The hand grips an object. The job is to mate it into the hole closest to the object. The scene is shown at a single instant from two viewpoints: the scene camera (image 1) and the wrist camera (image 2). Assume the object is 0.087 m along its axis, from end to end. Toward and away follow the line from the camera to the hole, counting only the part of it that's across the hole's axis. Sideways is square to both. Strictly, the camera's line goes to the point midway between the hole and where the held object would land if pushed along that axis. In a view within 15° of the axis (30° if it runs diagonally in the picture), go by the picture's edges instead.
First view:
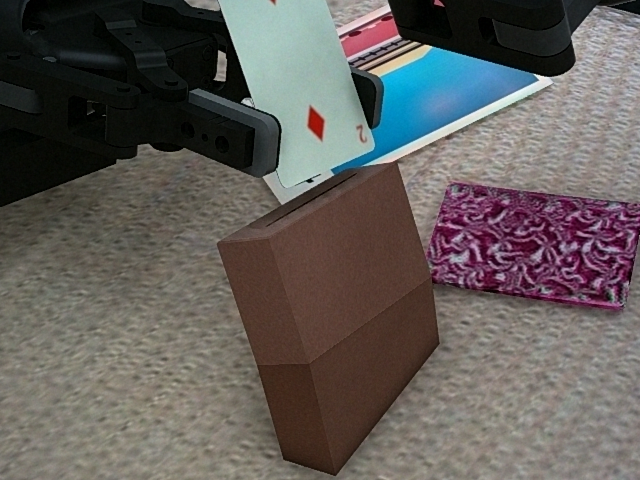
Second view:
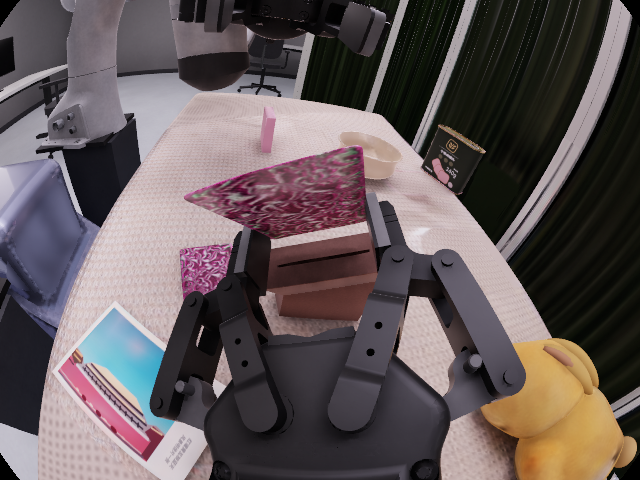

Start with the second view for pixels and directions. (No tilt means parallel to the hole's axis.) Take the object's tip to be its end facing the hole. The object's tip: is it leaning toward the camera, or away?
away
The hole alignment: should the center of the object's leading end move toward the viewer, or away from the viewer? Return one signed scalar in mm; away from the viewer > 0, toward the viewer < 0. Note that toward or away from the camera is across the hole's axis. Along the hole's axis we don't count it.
-13.4
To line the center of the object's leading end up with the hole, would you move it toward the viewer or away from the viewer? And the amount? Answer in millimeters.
Toward, 13.4 mm
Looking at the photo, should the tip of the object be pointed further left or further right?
It should be pointed further left.
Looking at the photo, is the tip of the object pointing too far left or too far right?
It's pointing too far right.
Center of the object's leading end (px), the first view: (331, 168)
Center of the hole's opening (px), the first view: (312, 199)
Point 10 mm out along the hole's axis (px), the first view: (304, 174)
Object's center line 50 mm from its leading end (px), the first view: (286, 38)
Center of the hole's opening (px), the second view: (322, 258)
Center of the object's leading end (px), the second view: (319, 230)
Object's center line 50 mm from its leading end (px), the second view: (296, 206)
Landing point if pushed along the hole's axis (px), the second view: (321, 235)
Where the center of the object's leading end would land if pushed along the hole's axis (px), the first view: (340, 196)
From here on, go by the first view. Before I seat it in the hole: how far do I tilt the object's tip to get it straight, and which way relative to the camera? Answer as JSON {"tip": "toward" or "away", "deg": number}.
{"tip": "away", "deg": 6.8}
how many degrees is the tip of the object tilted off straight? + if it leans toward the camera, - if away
+6.8°
